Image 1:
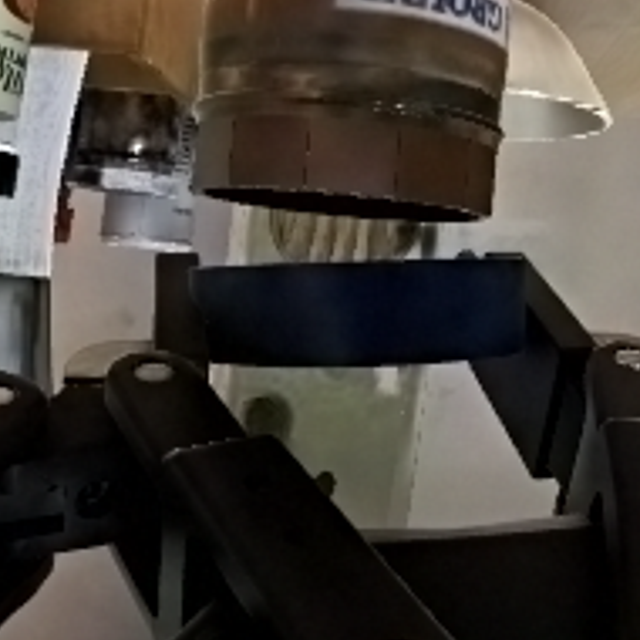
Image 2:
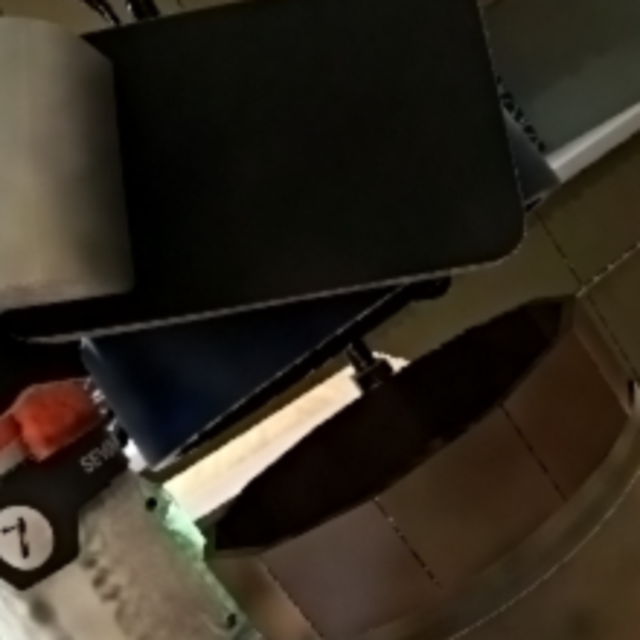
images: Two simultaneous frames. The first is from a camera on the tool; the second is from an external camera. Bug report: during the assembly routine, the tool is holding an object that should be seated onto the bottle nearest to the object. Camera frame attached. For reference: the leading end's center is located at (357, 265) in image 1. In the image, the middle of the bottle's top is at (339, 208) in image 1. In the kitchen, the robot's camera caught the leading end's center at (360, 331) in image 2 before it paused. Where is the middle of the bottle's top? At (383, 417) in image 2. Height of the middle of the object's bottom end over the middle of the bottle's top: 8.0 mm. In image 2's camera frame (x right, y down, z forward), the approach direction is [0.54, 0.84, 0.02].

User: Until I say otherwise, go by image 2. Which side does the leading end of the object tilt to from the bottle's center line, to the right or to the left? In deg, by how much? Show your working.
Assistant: Leading end at (360, 331)
10 mm back along its center line: (304, 252)
If it were straight, that would be at (306, 249)
The difference has a component of 3.3 px to the left
At about 9.69 px/mm, that's 3.3 / 9.69 = 0.3 mm
Its rear end leans asin(0.3 / 10) = 2° that way, so its leading end points to the right
=> right, 2°
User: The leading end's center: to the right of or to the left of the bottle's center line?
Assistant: right
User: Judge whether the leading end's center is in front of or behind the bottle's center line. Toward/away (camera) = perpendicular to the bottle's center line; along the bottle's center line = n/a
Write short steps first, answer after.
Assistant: Image 2: leading end at (360, 331), bottle at (383, 417)
Image 1: leading end at (357, 265), bottle at (339, 208)
Let g be the gap along the axis, d the offset away from image 2's camera, and s the offset to the right in image 2
s ≈ 2.9 mm
In image 2 it looks 8.7 mm out along the axis: 0.98 g + 0.19 d = 8.7
In image 1 it looks 3.6 mm across the axis (right is positive): 0.99 d - 0.15 s = 3.6
Solving: g = 8.1 mm, d = 4.1 mm
=> behind
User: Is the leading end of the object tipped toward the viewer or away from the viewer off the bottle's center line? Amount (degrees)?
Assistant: toward, 7°
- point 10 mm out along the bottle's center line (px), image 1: (332, 276)
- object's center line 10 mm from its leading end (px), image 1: (358, 331)
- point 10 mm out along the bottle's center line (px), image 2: (327, 333)
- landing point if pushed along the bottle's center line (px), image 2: (402, 395)
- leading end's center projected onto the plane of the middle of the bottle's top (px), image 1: (362, 212)
